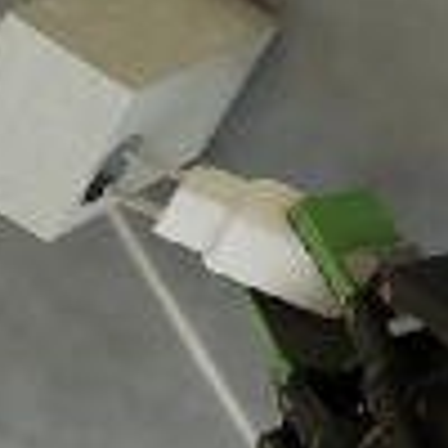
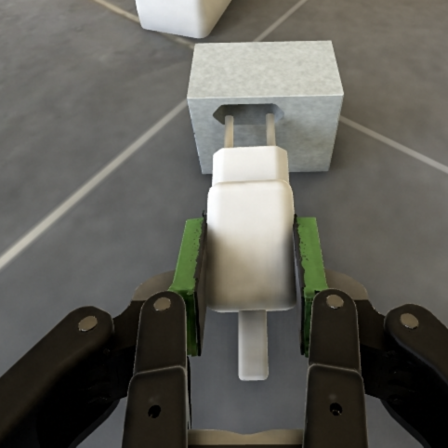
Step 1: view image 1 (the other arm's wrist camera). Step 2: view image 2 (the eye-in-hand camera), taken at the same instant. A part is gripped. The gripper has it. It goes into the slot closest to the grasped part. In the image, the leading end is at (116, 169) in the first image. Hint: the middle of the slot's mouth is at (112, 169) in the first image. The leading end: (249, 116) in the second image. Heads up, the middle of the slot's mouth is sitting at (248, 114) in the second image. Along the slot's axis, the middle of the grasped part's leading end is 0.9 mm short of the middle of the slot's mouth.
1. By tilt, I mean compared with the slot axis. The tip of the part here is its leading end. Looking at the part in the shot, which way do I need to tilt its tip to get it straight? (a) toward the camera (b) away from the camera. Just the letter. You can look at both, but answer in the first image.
b
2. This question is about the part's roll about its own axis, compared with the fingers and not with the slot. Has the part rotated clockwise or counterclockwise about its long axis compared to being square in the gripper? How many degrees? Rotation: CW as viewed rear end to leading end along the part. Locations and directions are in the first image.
3° counterclockwise
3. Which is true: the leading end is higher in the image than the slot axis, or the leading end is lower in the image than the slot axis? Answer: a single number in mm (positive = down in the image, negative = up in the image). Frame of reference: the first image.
-0.4
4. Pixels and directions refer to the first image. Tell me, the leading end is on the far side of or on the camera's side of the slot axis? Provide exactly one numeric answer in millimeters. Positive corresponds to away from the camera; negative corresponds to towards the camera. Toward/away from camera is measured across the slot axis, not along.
-0.2
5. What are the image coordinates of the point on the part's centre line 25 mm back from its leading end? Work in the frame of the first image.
(203, 207)
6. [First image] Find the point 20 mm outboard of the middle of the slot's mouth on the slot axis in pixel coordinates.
(172, 208)
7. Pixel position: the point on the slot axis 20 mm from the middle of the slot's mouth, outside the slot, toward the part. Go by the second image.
(248, 150)
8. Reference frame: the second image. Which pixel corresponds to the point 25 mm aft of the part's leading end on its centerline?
(250, 169)
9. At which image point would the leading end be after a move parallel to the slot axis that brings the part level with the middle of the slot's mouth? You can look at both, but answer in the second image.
(249, 114)
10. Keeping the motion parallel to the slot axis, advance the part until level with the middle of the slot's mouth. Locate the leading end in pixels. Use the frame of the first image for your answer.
(113, 168)
